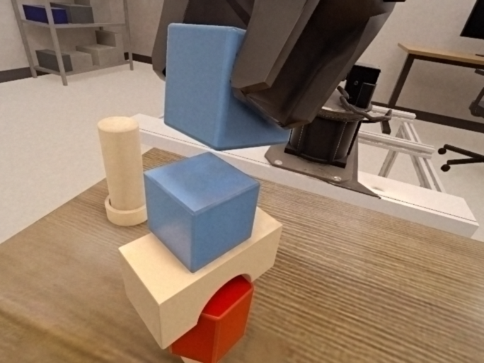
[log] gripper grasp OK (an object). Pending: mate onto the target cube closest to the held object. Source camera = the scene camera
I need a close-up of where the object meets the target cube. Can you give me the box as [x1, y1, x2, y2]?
[100, 0, 380, 280]
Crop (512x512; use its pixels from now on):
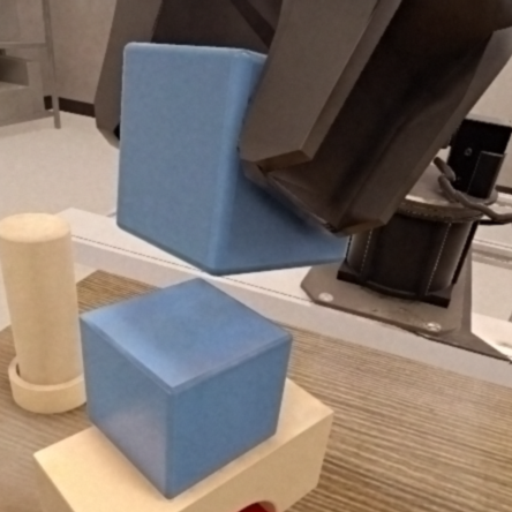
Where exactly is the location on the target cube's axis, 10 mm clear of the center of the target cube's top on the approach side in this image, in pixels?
[189, 277]
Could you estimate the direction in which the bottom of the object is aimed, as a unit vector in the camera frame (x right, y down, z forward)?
[-0.16, 0.91, 0.39]
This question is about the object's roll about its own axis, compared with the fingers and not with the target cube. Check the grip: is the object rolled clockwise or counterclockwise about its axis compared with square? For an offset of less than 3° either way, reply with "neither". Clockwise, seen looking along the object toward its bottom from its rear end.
neither
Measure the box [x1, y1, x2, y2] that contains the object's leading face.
[111, 223, 347, 281]
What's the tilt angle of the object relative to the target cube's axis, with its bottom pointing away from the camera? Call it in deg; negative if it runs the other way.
-9
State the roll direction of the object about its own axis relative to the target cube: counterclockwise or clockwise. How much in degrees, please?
Clockwise, 3°
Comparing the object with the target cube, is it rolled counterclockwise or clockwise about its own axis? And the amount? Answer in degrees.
Clockwise, 3°
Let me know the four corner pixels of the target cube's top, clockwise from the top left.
[75, 312], [200, 274], [297, 334], [169, 395]
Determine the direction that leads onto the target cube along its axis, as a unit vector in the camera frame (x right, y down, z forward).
[-0.11, 0.83, 0.54]
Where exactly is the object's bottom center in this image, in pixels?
[231, 246]
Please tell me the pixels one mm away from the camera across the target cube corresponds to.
2.8
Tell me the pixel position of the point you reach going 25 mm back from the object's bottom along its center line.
[252, 93]
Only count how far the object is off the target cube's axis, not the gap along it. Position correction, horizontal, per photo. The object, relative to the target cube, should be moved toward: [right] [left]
Left
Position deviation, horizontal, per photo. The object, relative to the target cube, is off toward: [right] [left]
Right
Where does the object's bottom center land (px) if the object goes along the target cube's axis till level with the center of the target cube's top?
[224, 322]
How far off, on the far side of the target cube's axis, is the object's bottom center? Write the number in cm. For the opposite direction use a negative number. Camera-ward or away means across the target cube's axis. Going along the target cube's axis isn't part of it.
0.13
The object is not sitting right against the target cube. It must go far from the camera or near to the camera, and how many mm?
Near to the camera, by 1.3 mm.
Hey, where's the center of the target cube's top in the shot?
[187, 323]
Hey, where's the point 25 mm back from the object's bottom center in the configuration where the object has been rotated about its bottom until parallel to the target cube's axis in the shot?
[244, 93]
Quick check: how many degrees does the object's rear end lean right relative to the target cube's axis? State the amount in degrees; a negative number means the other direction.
3
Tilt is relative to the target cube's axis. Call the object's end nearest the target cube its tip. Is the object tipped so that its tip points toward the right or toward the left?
Its tip points toward the left.
